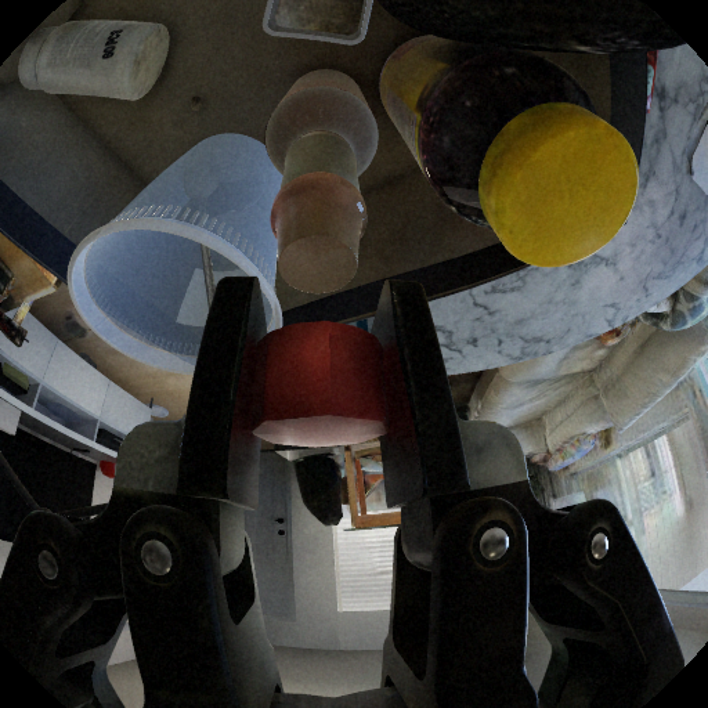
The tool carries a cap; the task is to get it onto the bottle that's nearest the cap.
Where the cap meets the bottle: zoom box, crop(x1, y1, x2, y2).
crop(140, 200, 460, 520)
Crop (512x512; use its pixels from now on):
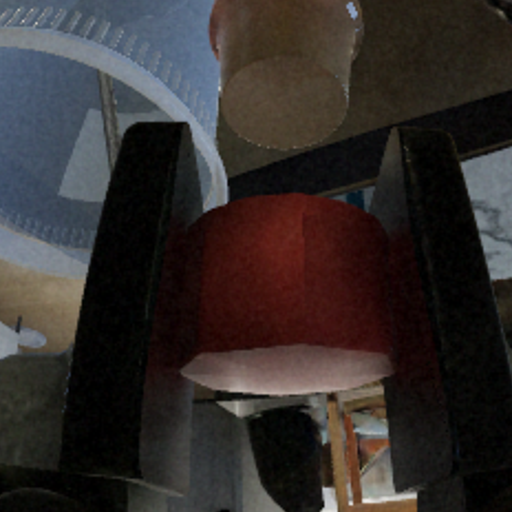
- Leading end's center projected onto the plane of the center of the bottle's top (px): [286, 115]
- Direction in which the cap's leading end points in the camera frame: [-0.06, -0.89, 0.45]
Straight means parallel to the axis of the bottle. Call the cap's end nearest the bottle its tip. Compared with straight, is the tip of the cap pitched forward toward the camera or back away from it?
The tip is pitched forward toward the camera.
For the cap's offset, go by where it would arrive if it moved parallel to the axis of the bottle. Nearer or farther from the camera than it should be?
farther
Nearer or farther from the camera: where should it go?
nearer
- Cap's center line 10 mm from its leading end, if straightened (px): [286, 331]
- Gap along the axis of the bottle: 22.7 mm
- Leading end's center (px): [285, 251]
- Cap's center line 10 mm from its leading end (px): [287, 333]
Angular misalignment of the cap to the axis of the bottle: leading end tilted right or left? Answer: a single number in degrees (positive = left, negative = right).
0.3
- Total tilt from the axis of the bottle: 4.8 degrees
